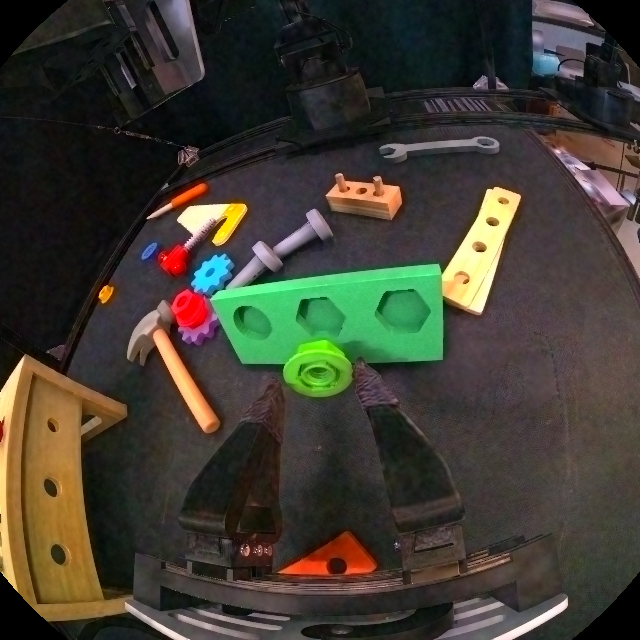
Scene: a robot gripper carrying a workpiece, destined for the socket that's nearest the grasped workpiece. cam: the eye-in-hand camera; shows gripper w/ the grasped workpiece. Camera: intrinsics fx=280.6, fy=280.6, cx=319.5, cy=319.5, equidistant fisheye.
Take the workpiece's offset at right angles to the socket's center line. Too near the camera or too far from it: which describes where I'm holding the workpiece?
Too far from it.
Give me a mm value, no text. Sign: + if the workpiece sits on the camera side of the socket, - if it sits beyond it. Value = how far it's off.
-2
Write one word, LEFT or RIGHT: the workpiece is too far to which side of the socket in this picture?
RIGHT
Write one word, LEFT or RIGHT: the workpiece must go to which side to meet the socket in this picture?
LEFT
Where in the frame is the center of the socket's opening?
(319, 318)
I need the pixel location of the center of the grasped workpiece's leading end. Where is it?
(318, 358)
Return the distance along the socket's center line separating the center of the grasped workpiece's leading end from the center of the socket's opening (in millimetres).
29
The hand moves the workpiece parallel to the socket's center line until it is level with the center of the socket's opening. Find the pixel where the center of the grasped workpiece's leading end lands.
(331, 326)
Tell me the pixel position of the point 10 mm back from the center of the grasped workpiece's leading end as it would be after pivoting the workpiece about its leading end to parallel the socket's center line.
(313, 372)
